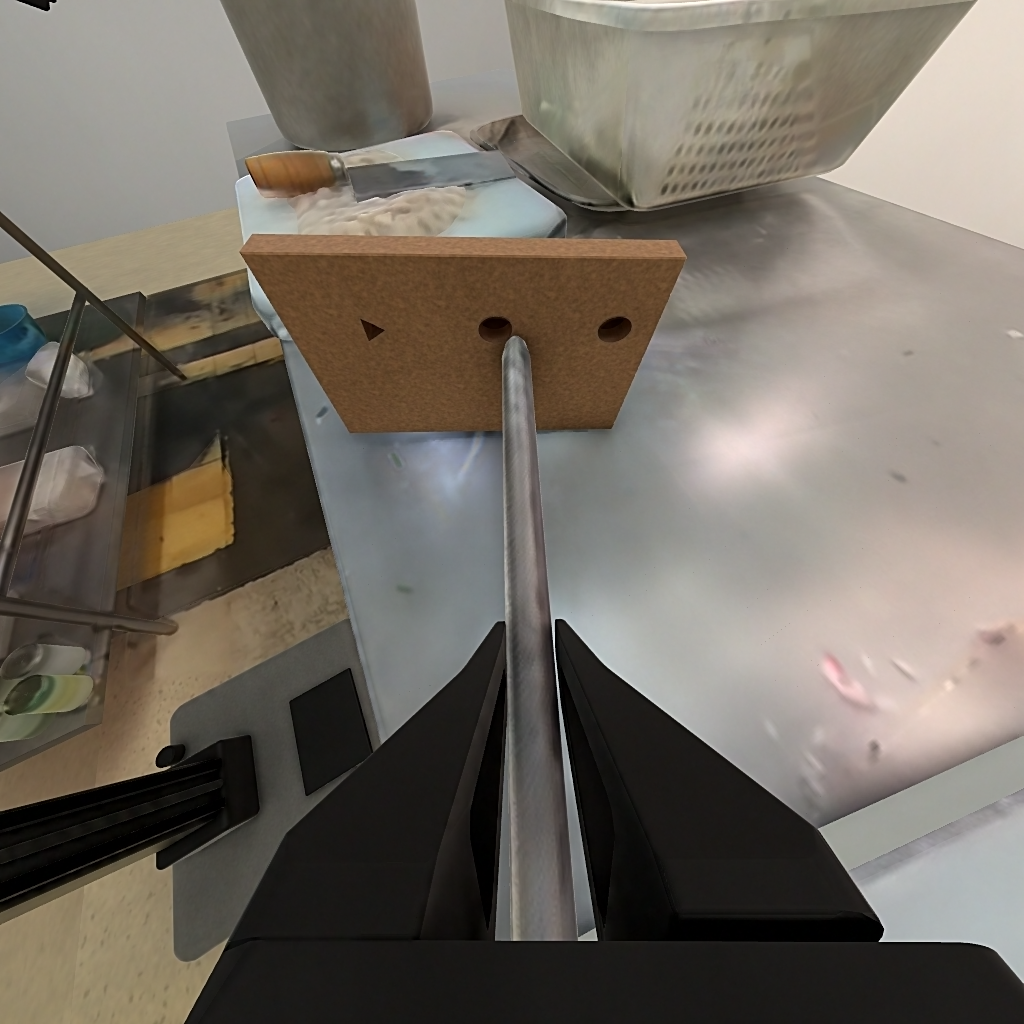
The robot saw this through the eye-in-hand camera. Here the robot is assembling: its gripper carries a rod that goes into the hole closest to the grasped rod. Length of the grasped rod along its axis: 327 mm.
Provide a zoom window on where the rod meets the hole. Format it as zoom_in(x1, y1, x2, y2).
zoom_in(470, 280, 600, 410)
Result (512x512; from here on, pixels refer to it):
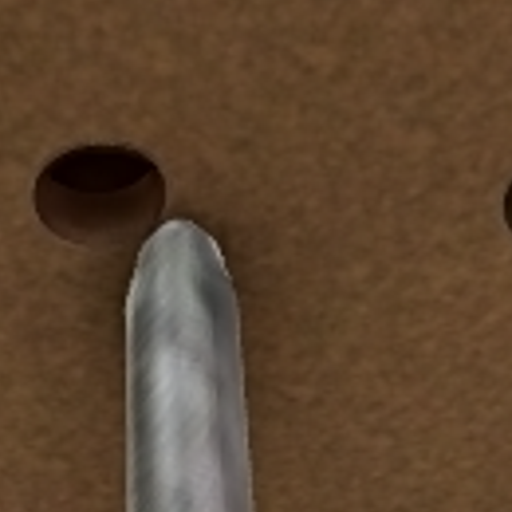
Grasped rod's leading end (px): (178, 233)
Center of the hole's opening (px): (100, 197)
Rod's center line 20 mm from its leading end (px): (183, 341)
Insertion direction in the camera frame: [-0.05, -0.88, 0.47]
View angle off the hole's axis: 32 degrees
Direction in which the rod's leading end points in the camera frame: [-0.03, -0.91, 0.40]
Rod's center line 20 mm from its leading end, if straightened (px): (186, 331)
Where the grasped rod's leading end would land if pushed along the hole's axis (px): (177, 225)
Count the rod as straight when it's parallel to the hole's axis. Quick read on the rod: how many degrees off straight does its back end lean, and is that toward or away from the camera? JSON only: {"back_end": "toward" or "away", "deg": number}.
{"back_end": "away", "deg": 4}
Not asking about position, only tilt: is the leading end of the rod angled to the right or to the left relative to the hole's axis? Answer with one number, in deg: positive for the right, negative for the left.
1
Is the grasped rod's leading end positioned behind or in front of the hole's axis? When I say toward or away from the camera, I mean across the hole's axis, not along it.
Behind
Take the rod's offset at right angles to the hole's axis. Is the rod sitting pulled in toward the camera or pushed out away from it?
Pushed out away from the camera, 4.6 mm.
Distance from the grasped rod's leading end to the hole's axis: 11.1 mm
